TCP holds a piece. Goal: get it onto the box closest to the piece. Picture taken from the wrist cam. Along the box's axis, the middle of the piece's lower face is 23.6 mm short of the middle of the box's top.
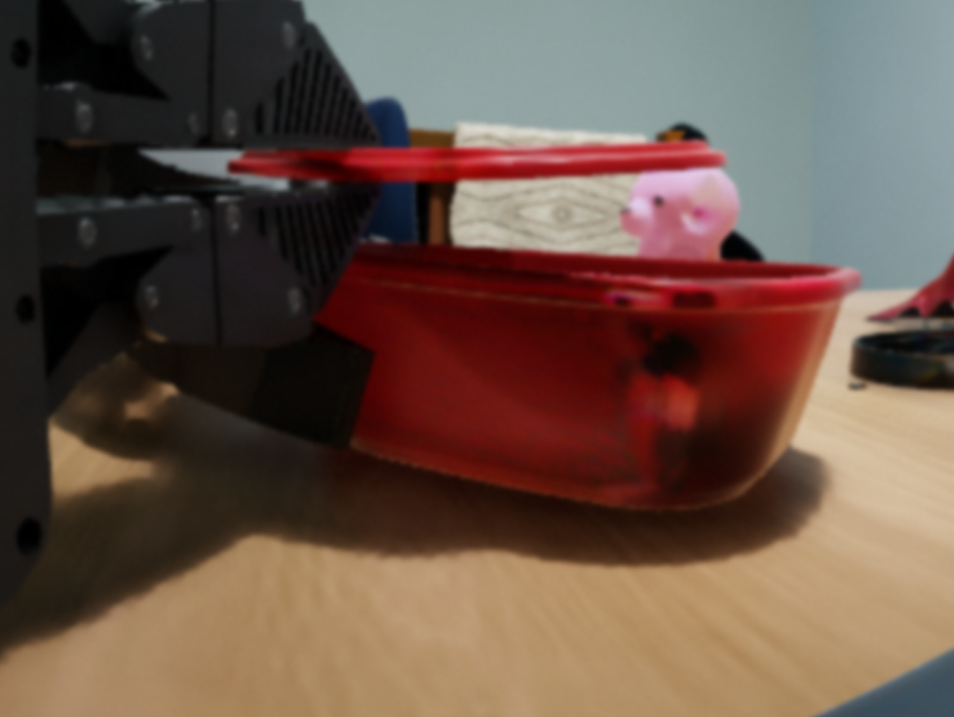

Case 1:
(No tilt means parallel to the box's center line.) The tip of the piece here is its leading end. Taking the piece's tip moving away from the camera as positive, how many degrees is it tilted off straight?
5°

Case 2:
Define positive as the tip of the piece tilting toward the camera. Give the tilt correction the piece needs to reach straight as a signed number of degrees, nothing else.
5

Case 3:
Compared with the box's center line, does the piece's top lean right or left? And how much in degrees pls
Left, 5 degrees

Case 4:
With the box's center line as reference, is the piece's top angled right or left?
Left

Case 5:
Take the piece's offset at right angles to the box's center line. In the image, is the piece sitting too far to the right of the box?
No

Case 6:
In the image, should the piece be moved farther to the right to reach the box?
Yes

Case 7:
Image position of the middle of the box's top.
(562, 259)

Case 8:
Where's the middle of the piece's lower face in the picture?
(455, 171)

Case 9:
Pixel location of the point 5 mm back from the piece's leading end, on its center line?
(454, 154)

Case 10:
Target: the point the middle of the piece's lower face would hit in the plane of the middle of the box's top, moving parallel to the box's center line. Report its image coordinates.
(450, 252)
